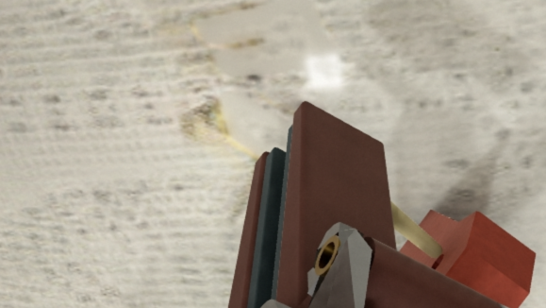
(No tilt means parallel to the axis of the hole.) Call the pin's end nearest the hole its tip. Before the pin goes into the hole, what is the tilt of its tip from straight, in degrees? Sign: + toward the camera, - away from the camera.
-6°
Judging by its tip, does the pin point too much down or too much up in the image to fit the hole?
down
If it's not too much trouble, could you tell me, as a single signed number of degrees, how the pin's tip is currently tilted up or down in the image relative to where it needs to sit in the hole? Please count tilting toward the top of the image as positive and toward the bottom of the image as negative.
-3°
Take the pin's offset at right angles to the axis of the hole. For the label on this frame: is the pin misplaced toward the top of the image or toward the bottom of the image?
Top
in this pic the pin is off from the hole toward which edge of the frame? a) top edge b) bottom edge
a
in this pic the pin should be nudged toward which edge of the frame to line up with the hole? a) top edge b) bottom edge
b
